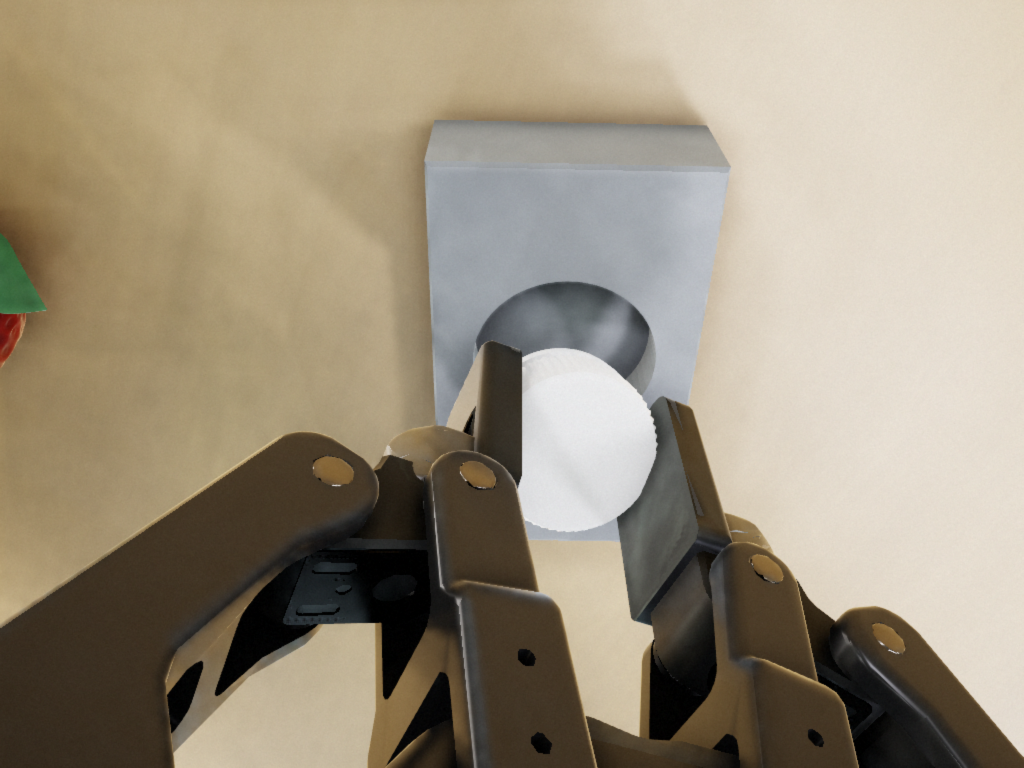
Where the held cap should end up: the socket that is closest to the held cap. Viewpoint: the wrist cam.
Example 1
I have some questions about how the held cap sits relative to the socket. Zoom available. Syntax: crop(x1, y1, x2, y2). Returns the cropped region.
crop(350, 240, 710, 600)
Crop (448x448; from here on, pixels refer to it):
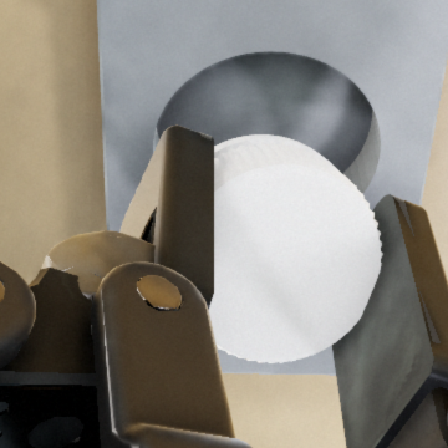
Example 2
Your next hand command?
Tilt the held cap's tail end 10.6° left and 22.1° away from the camera, pivoting on its leading end. Shift the held cap 2.4 mm right and 7.1 mm toward the camera. Then slide it straight in.
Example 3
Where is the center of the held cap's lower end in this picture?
[257, 233]
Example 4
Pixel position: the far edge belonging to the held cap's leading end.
[271, 326]
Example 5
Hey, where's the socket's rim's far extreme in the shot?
[272, 240]
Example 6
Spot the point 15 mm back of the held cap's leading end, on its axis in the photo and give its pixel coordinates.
[278, 261]
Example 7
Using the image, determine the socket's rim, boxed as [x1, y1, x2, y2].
[153, 51, 380, 240]
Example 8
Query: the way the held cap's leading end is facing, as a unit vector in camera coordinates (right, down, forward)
[-0.15, -0.21, 0.97]
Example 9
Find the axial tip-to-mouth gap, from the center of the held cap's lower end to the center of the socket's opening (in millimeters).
11.7 mm
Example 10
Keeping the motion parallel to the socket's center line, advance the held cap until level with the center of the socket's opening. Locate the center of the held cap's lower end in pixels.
[254, 189]
